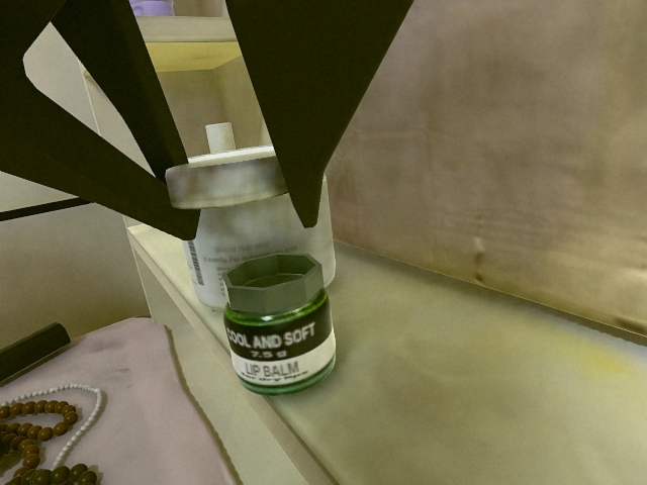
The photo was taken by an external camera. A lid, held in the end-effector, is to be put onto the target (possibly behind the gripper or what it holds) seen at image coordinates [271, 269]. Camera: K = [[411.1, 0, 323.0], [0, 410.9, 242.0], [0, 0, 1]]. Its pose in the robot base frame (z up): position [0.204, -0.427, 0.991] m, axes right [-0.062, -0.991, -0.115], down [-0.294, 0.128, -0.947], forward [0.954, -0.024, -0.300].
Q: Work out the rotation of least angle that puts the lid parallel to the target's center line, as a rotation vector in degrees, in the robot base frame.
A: [0, -1, 0]
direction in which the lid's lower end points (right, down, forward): [0.12, 0.95, 0.28]
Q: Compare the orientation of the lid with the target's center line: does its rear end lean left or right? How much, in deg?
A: 0 deg
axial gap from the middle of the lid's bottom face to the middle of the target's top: 21 mm
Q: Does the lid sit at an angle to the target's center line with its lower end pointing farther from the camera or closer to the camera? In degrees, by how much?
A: 2 deg closer
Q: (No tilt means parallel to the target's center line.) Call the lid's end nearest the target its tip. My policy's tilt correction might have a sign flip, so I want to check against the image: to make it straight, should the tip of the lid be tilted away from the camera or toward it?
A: The tip should be tilted away from the camera.
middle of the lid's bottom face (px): [237, 195]
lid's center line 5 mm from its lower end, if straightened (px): [234, 175]
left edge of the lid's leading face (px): [172, 205]
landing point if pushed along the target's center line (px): [251, 270]
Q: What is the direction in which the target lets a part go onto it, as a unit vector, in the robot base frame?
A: [0.00, 0.00, -1.00]
